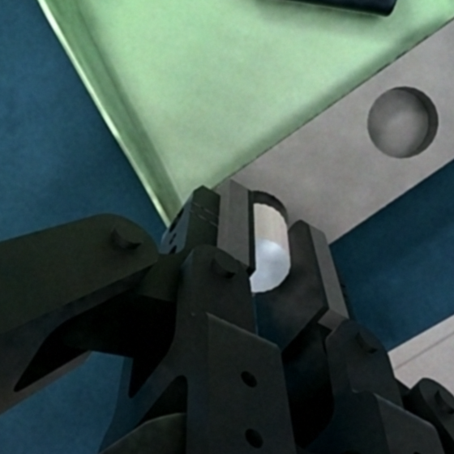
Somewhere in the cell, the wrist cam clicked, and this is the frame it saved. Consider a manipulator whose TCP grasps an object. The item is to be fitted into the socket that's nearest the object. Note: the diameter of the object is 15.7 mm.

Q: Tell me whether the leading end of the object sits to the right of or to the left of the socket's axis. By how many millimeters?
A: 0 mm
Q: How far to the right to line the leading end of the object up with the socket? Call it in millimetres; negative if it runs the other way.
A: 0
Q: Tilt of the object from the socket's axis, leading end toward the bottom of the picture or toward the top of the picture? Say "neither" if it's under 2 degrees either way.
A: up
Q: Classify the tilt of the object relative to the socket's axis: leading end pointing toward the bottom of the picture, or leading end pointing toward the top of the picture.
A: up
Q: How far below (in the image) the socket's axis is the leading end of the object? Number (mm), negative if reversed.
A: -1
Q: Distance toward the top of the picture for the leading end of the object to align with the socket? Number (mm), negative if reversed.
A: -1
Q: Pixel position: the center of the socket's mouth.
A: (255, 225)
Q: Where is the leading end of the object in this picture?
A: (255, 229)
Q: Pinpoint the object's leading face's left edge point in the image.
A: (224, 230)
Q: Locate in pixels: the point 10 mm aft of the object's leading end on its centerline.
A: (256, 251)
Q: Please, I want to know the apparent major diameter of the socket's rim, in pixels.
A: 70 px
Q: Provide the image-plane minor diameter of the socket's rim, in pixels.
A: 69 px
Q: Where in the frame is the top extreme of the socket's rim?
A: (255, 190)
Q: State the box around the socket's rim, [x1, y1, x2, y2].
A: [220, 190, 290, 260]
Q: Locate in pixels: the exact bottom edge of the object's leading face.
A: (255, 255)
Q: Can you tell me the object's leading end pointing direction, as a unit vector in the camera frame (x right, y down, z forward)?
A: [-0.01, -0.49, 0.87]
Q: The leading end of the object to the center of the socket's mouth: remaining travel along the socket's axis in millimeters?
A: Can't tell exactly when looking along the axis: roughly 5 to 22 mm. A side view would settle it.
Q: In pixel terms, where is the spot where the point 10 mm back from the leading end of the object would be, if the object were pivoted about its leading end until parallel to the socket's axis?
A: (255, 236)
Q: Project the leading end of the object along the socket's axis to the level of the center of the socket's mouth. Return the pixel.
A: (255, 223)
